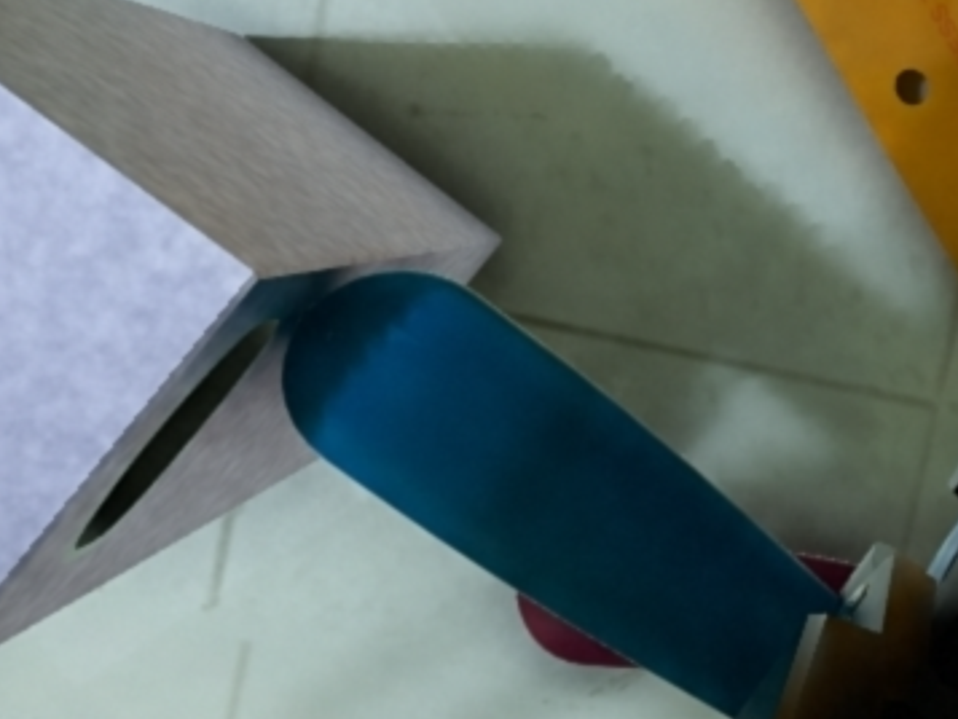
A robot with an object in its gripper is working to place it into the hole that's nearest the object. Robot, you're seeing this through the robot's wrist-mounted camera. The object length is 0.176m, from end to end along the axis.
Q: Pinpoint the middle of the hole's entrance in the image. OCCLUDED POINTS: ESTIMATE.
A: [177, 433]
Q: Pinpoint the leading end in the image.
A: [308, 311]
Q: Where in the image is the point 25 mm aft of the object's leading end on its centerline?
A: [511, 461]
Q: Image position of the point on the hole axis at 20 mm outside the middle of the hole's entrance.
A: [357, 560]
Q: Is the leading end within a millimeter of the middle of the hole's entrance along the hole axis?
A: Yes
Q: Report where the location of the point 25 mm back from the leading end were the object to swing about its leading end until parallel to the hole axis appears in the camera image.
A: [511, 461]
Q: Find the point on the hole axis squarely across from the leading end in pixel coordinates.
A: [178, 433]
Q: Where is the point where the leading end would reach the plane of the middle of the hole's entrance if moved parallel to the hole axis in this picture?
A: [307, 310]
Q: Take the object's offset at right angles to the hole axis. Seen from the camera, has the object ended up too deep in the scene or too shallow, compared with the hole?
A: Too deep
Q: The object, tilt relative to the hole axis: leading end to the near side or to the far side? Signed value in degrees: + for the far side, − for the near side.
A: -1
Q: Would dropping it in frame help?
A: Yes
